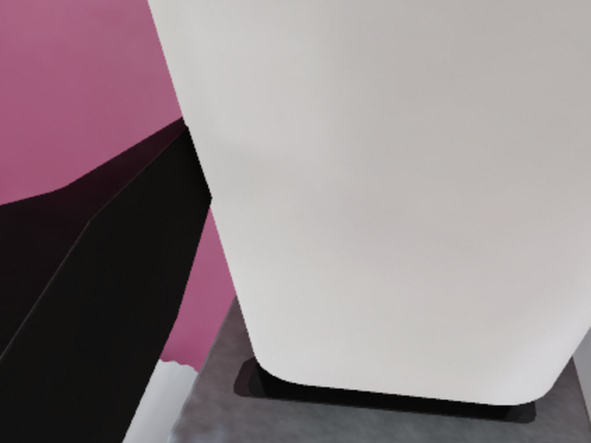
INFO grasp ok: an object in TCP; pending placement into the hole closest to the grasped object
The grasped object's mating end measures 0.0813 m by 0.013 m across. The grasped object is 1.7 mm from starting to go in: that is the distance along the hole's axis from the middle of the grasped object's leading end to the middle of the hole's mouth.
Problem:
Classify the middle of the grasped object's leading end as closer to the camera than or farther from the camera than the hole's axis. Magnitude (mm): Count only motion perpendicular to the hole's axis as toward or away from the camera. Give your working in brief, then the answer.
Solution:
Leading end at [403, 382], hole at [389, 388]
Gap along the axis ≈ 1.7 mm
Pushed straight in, it lands at [402, 385]
Its miss has a component of 5.2 px farther from the camera
Scale that way ≈ 2.83 px/mm
Offset = 5.2 / 2.83 = 1.8 mm
Final answer: farther, 1.8 mm
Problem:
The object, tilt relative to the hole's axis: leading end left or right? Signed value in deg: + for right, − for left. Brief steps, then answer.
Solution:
Leading end at [403, 382]
50 mm back along its center line: [423, 252]
If it were straight, that would be at [426, 250]
The difference has a component of 3.0 px left
At about 4.89 px/mm, that's 3.0 / 4.89 = 0.6 mm
Its rear end leans asin(0.6 / 50) = 1° that way, so its leading end points right
Final answer: +1
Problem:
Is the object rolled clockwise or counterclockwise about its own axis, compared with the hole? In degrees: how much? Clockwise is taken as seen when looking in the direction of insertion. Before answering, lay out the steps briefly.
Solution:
Across its leading end, its midline runs from [290, 370] to [514, 393]
Matched to the hole, that would run from [290, 371] to [513, 392]
So it's rolled about 1° clockwise
Final answer: clockwise, 1 degree
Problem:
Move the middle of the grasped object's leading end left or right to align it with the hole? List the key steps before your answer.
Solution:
Leading end at [403, 382], hole at [389, 388]
Gap along the axis ≈ 1.7 mm
Pushed straight in, it lands at [402, 385]
Its miss has a component of 12.9 px right
Scale that way ≈ 3.3 px/mm
Offset = 12.9 / 3.3 = 3.9 mm
Final answer: left
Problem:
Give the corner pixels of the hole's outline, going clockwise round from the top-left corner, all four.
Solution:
[258, 356], [519, 382], [525, 421], [243, 395]
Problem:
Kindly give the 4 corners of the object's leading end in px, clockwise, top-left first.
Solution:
[294, 355], [512, 378], [515, 409], [285, 385]
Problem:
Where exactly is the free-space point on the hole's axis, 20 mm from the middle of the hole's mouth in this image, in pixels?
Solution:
[394, 348]
